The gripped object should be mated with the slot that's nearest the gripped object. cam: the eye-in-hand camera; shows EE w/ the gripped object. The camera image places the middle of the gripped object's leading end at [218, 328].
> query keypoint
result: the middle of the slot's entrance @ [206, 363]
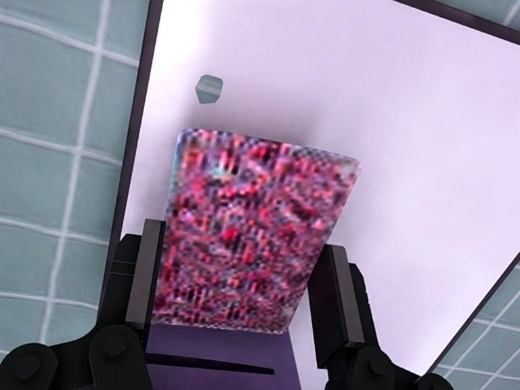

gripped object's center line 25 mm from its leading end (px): [231, 285]
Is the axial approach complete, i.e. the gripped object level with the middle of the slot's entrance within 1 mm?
no
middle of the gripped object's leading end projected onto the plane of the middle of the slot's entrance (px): [208, 357]
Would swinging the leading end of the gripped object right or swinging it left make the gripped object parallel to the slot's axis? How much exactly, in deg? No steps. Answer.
1 degree left
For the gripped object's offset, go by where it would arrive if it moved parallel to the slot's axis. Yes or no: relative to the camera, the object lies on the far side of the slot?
Yes
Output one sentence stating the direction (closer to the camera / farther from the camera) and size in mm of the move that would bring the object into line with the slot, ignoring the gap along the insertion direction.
Move it 3.2 mm closer to the camera.
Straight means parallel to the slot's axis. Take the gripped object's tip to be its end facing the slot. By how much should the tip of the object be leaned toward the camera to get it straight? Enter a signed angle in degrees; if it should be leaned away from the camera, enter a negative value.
4°
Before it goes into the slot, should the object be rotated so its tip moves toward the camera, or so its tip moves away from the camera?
It should be rotated so its tip moves toward the camera.
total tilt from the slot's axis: 4 degrees
